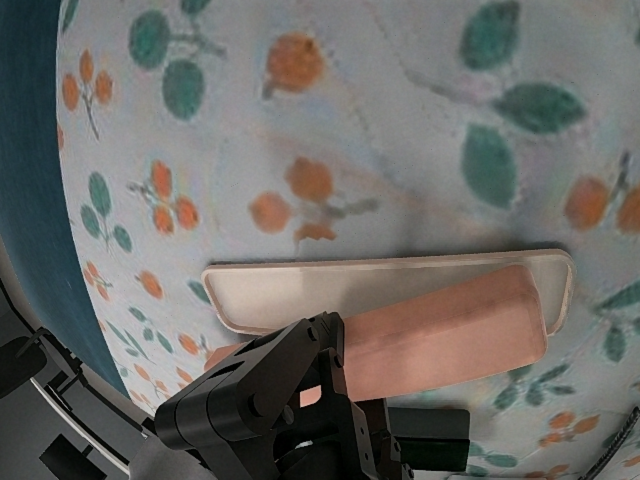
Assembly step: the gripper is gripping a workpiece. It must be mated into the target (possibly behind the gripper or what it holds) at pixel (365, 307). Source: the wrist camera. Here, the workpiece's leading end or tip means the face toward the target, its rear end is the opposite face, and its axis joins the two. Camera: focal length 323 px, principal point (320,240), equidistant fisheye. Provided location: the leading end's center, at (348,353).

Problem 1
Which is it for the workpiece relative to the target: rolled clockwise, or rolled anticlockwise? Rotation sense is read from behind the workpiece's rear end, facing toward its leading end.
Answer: anticlockwise
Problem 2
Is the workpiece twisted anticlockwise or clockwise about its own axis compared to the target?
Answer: anticlockwise
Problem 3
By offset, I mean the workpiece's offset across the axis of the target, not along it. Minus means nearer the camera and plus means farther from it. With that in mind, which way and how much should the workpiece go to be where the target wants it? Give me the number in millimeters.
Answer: -27.8 mm
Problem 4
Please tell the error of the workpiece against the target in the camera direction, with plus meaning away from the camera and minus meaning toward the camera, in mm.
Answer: +27.8 mm
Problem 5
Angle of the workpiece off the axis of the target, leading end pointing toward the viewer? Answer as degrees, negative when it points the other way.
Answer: -4
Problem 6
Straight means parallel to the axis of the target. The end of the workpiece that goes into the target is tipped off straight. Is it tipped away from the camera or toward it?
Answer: away
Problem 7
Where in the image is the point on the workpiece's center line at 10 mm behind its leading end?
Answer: (343,366)
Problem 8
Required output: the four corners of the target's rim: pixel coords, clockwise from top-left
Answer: (199,272), (574,257), (558,335), (226,328)
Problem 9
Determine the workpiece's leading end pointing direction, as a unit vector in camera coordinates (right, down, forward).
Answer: [0.32, -0.40, 0.86]
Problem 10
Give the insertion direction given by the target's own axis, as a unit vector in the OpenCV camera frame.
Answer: [0.33, -0.46, 0.82]
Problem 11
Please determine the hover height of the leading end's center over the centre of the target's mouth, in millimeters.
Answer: 8.0
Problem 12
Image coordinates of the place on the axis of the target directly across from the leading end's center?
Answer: (361,318)
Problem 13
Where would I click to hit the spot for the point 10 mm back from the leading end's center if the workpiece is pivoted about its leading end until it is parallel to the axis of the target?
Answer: (343,366)
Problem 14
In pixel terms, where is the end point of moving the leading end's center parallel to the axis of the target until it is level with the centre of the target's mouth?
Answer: (352,343)
